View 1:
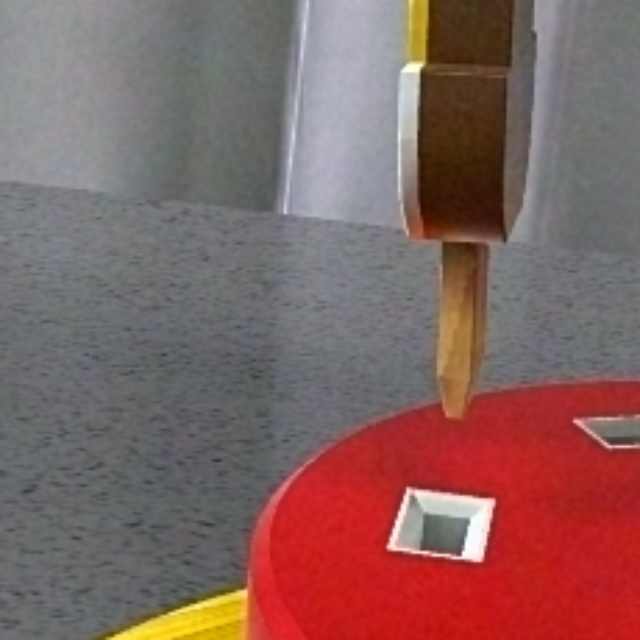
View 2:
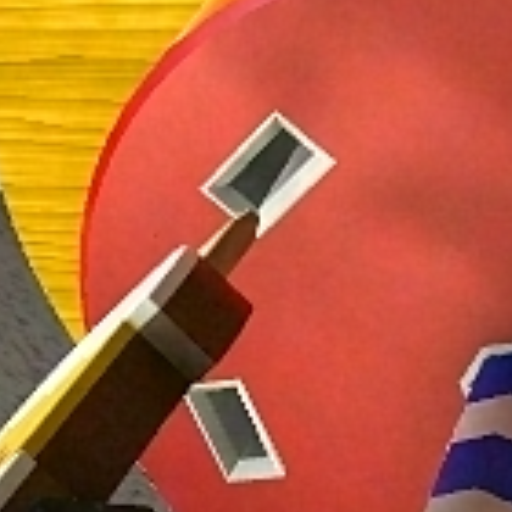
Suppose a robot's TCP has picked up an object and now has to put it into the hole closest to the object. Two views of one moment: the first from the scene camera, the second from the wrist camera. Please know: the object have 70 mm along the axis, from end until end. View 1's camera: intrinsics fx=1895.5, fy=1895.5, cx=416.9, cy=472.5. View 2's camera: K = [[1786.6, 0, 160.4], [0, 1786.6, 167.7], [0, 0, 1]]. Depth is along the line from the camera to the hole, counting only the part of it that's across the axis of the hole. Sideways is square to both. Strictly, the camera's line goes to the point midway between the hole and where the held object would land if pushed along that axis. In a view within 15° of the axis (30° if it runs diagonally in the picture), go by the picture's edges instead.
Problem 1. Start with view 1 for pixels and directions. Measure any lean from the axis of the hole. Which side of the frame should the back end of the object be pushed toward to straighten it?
Right
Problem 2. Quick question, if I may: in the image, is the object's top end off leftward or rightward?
It is off 4° leftward.
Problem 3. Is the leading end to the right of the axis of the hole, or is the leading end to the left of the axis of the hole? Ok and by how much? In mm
right, 0.3 mm
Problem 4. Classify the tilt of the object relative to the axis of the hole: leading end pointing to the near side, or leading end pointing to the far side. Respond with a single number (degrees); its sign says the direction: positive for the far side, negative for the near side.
-1
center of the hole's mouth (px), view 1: (443, 523)
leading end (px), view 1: (459, 407)
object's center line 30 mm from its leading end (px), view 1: (473, 49)
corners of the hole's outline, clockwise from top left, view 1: (417, 494), (482, 502), (470, 555), (401, 545)
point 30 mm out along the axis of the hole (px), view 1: (481, 185)
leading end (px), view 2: (234, 233)
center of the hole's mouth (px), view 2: (266, 175)
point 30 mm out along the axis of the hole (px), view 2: (157, 349)
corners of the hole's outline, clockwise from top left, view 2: (277, 123), (321, 161), (256, 225), (213, 190)
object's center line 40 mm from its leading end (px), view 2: (42, 476)
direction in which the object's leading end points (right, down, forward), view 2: [0.42, -0.46, 0.78]
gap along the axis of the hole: 10.8 mm
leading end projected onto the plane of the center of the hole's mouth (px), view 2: (270, 176)
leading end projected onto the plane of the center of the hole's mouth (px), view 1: (446, 523)
